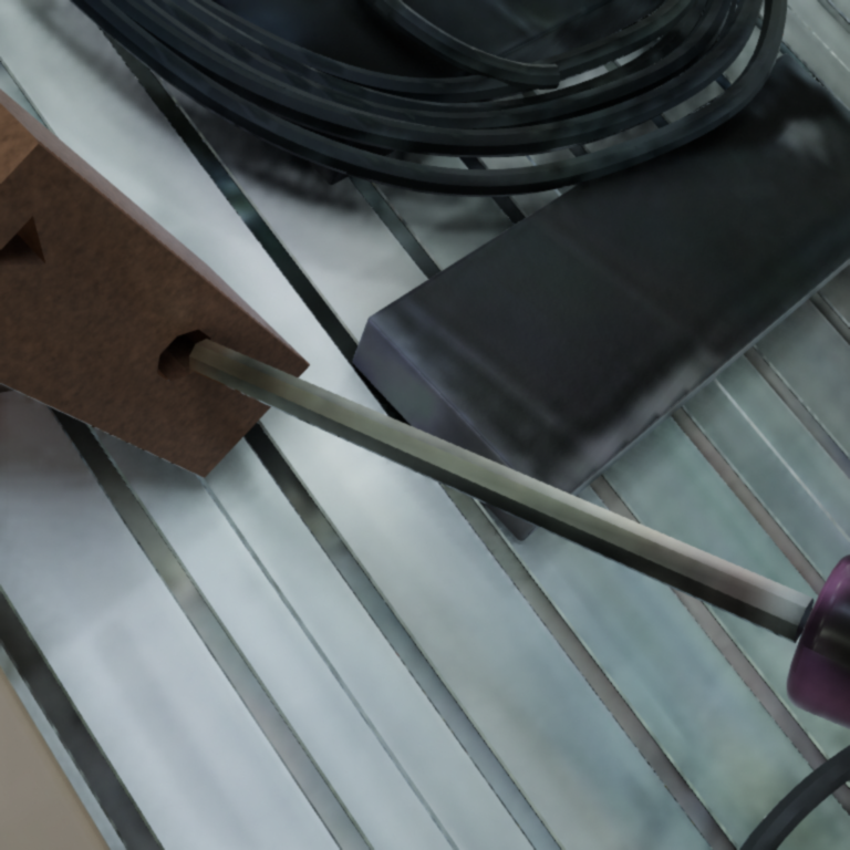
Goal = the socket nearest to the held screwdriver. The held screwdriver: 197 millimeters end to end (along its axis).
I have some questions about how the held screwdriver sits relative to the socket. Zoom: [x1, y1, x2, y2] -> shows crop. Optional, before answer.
[90, 230, 390, 530]
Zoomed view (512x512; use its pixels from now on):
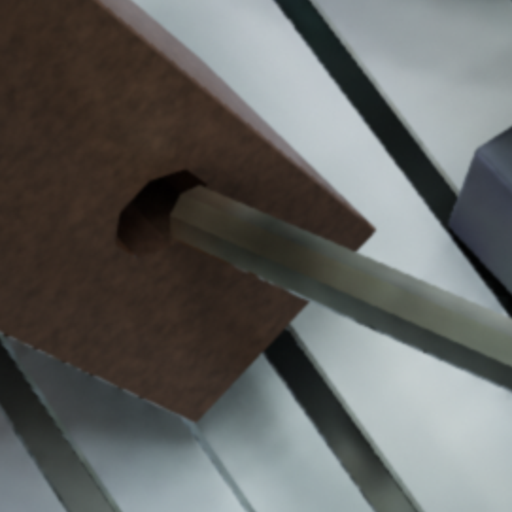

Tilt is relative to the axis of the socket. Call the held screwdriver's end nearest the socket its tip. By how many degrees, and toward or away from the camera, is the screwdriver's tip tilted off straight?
9 degrees, away from the camera.

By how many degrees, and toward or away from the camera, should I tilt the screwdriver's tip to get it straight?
9 degrees, toward the camera.

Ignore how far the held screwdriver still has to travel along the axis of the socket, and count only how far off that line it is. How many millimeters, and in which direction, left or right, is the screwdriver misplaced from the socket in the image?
2 mm, right

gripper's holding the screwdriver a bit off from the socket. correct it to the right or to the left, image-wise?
to the left

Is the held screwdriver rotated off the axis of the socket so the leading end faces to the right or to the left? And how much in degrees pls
17 degrees left

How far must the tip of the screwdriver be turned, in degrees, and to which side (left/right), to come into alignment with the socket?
17 degrees, right

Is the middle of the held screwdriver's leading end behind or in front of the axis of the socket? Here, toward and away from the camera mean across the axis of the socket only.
in front

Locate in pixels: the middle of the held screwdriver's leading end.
(192, 215)

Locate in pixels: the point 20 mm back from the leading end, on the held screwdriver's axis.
(350, 284)

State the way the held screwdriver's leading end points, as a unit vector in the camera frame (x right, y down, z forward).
[-0.81, -0.34, 0.48]

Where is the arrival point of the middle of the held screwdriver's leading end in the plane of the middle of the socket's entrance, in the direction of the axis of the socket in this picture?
(170, 193)
